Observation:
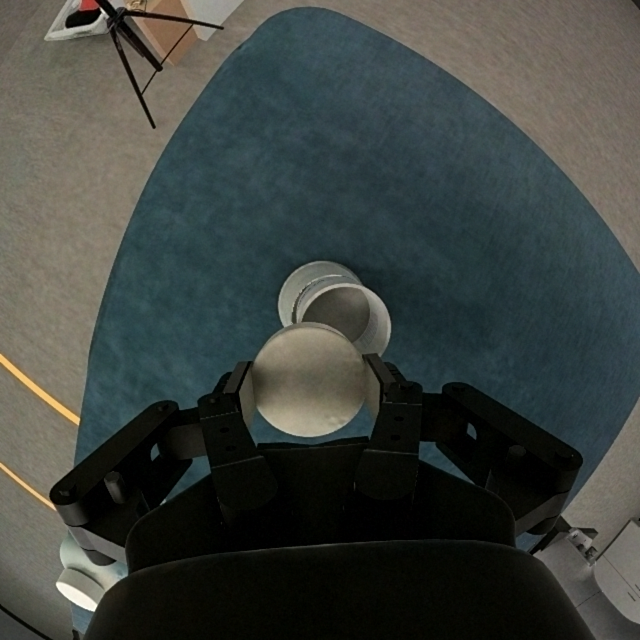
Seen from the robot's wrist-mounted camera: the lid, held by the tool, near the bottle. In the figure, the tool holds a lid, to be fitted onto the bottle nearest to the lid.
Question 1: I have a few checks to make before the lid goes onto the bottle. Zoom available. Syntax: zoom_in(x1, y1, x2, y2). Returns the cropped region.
zoom_in(130, 180, 410, 460)
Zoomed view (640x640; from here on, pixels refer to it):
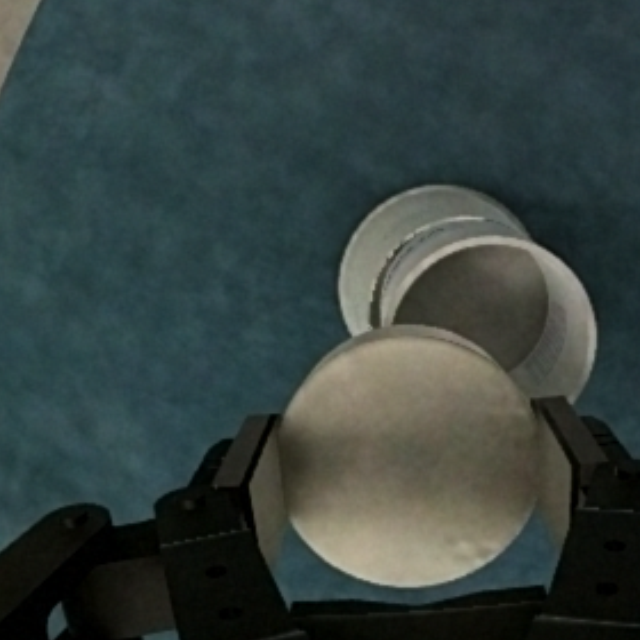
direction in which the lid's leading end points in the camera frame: [-0.05, -0.15, 0.99]
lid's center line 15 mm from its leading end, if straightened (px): [410, 467]
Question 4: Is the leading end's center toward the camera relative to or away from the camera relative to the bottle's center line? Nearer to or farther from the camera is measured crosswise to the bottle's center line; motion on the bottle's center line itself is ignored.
away
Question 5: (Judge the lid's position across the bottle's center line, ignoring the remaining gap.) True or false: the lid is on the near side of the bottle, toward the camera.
False
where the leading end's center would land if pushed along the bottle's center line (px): [407, 436]
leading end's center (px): [407, 441]
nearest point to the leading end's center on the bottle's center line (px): [492, 348]
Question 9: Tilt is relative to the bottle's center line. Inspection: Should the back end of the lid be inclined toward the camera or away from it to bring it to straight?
The back end should be inclined 4° away from the camera.
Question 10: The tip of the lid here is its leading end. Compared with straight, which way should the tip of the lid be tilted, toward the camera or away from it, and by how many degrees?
Toward the camera, 4°
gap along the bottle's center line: 2.7 mm
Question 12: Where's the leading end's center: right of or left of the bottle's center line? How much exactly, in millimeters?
left, 23.7 mm
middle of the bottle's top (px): [491, 345]
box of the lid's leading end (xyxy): [289, 323, 524, 547]
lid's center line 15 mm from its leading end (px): [409, 463]
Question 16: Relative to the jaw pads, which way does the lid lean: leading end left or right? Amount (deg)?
0 deg
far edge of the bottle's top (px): [516, 443]
